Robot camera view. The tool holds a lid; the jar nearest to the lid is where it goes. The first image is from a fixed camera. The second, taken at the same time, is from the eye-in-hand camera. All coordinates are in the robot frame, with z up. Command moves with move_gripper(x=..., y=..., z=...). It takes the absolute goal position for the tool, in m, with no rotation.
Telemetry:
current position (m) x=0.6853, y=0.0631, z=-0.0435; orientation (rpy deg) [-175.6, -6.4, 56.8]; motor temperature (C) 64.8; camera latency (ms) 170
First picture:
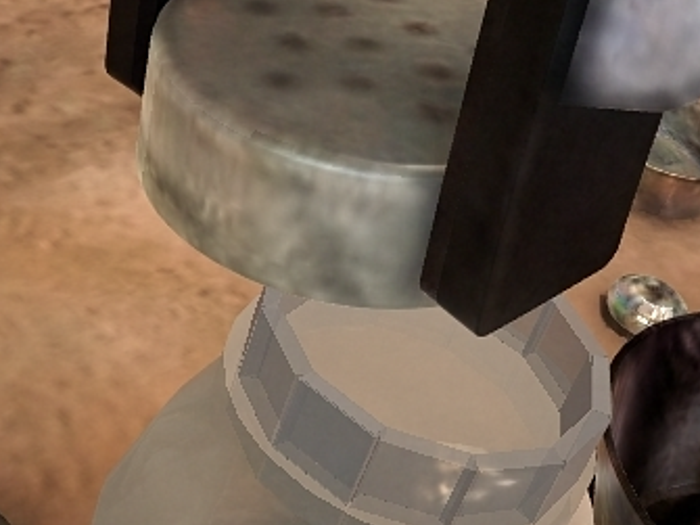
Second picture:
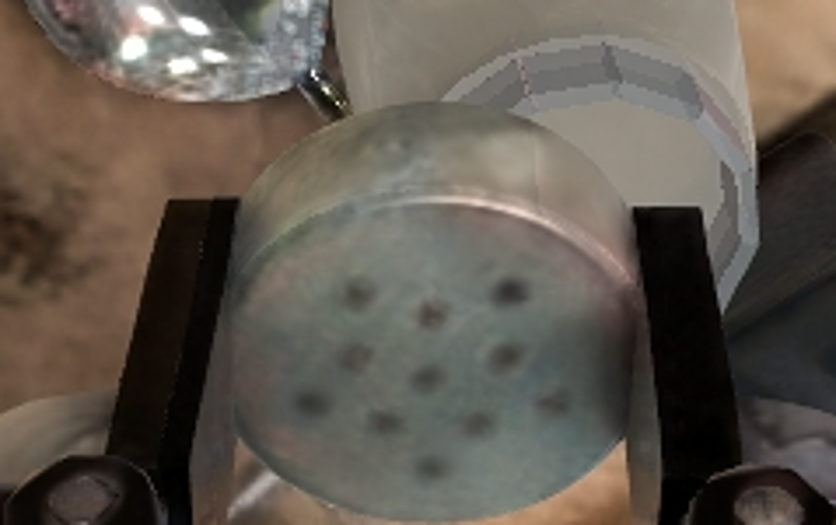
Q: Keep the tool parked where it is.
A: move_gripper(x=0.6853, y=0.0631, z=-0.0435)
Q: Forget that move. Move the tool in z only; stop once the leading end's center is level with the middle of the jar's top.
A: move_gripper(x=0.6853, y=0.0631, z=-0.0487)
